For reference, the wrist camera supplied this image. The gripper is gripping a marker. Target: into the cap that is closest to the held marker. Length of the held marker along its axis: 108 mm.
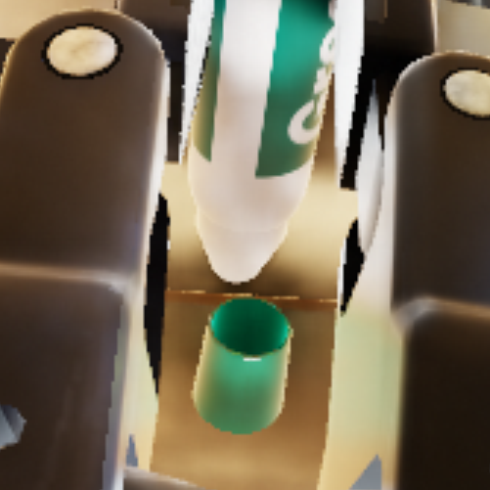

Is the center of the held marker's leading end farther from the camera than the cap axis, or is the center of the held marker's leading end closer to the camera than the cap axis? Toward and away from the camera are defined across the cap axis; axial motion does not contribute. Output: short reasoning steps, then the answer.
Leading end at [235, 263], cap at [249, 326]
Gap along the axis ≈ 23.8 mm
Pushed straight in, it lands at [223, 355]
Its miss has a component of 32.8 px closer to the camera
Scale that way ≈ 3.97 px/mm
Offset = 32.8 / 3.97 = 8.3 mm
Answer: Closer
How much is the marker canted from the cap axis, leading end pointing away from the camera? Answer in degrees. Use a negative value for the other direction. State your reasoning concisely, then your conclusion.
If it were straight, the marker would be seen about 46° from end-on
It's seen about 40° from end-on
Its tail end leans 46 - 40 = 6° closer to the camera, so its leading end points farther from the camera
Answer: 6
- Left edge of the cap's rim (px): [212, 320]
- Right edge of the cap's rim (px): [287, 331]
